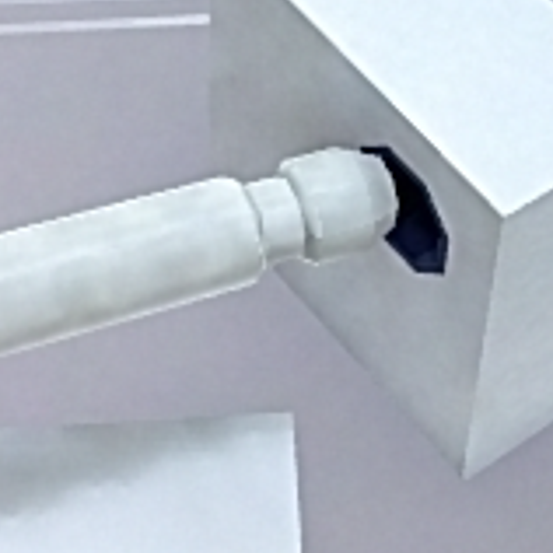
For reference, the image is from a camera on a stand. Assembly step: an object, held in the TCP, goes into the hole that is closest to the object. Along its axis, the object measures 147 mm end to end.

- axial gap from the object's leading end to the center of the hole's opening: 1.8 mm
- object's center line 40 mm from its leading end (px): [39, 284]
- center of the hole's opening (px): [402, 210]
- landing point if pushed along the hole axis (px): [396, 183]
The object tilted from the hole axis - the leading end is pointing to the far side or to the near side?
near side
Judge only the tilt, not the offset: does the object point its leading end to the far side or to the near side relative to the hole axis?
near side
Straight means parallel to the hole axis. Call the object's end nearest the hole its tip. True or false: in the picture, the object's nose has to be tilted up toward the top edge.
True
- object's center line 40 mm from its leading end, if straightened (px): [78, 361]
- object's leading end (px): [383, 190]
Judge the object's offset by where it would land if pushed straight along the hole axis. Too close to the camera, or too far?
Too close.
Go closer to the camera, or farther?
Farther.
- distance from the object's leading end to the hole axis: 3.9 mm
